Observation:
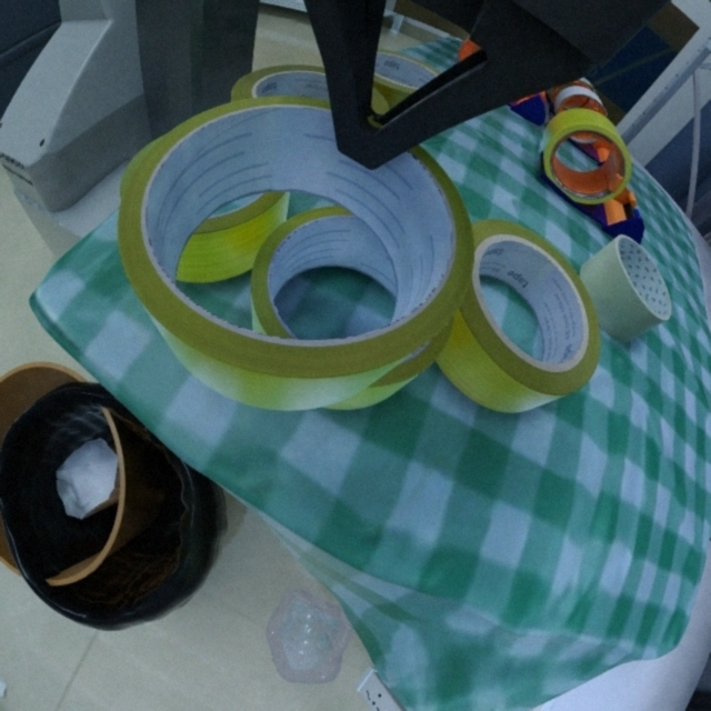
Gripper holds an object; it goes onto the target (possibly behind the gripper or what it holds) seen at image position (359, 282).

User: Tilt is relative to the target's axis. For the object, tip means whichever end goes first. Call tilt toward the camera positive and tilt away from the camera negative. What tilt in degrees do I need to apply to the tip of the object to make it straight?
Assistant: +3°
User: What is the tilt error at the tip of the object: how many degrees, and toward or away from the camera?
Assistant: 3° away from the camera
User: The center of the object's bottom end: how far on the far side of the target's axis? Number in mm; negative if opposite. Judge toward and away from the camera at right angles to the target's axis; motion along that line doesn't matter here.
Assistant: -21.0
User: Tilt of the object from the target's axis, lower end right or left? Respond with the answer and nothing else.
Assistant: left
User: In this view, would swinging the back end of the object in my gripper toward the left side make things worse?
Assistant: No
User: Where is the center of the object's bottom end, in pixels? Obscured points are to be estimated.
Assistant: (288, 274)
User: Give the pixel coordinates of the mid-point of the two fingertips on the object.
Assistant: (356, 153)
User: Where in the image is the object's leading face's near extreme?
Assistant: (243, 403)
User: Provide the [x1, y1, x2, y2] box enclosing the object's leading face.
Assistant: [154, 179, 414, 409]
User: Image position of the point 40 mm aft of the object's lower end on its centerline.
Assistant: (307, 191)
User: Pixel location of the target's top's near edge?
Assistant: (333, 382)
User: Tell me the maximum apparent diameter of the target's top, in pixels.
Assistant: 211 px
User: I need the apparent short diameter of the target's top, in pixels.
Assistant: 174 px
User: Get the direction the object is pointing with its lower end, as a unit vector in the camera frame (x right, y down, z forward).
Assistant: [-0.27, 0.30, 0.92]
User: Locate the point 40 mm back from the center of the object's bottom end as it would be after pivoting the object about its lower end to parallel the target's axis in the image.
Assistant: (303, 185)
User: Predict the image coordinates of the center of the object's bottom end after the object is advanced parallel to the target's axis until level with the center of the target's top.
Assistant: (284, 304)
